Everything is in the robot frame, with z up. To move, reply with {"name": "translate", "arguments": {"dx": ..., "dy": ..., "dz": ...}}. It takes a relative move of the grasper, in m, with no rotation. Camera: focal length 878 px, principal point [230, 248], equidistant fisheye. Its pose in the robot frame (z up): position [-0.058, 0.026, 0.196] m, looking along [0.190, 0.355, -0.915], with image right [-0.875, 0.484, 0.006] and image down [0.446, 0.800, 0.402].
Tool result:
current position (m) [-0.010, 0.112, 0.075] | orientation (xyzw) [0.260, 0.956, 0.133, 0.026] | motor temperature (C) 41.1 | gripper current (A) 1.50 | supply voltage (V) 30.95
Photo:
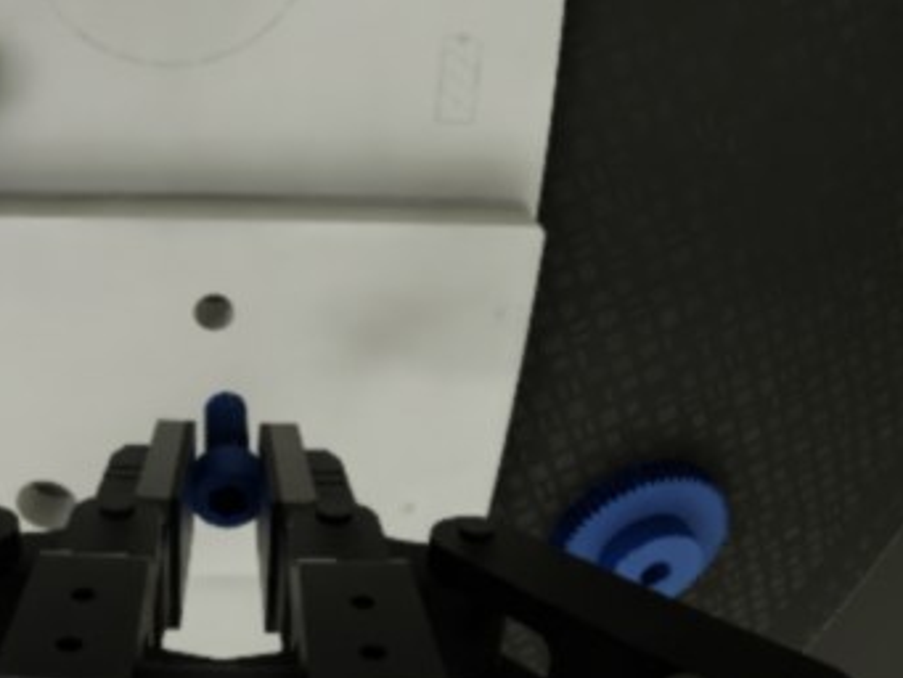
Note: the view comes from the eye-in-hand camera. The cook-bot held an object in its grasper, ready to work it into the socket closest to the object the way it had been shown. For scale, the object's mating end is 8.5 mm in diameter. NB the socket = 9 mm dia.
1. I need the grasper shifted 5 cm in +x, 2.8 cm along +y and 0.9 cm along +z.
{"name": "translate", "arguments": {"dx": 0.050, "dy": 0.028, "dz": 0.009}}

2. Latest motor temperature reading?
41.1 C

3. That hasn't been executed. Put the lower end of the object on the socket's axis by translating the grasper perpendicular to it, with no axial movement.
{"name": "translate", "arguments": {"dx": 0.000, "dy": -0.005, "dz": 0.000}}
